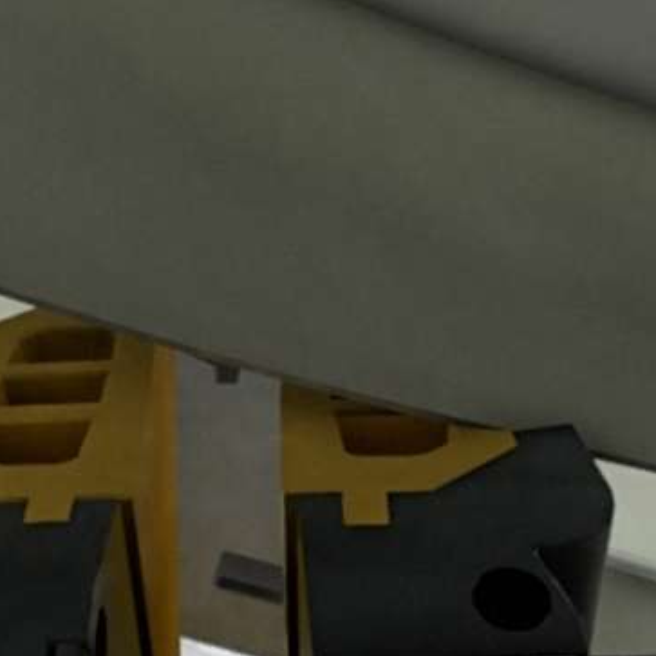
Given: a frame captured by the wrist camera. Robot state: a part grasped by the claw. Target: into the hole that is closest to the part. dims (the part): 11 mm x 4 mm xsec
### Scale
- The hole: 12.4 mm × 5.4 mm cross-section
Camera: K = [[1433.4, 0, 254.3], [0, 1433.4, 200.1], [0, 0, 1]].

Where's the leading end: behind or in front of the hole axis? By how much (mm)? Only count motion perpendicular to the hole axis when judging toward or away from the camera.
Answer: behind, 19 mm
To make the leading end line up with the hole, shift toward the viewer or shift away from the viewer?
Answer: toward
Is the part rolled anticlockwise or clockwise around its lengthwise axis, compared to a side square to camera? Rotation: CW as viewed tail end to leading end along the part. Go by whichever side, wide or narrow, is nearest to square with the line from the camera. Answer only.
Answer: anticlockwise
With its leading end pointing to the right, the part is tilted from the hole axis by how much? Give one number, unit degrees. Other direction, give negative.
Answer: +1
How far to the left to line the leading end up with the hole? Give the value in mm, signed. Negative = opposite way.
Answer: -7
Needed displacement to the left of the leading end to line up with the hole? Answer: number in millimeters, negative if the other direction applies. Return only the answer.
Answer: -7
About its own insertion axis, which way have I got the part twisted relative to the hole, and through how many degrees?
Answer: Counterclockwise, through 16 degrees.
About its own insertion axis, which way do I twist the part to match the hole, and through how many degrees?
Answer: Clockwise, through 16 degrees.
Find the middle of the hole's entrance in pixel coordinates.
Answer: [258, 578]
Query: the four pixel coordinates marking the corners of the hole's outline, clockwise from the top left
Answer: [221, 549], [304, 572], [295, 608], [211, 585]
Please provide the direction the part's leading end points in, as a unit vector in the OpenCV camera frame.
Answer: [-0.04, 0.59, 0.81]
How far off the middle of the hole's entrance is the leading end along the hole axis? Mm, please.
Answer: Unclear from nearly end-on: roughly 16 to 39 mm. A look from the side would settle it.
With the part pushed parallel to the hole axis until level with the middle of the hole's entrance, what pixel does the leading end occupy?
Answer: [221, 447]
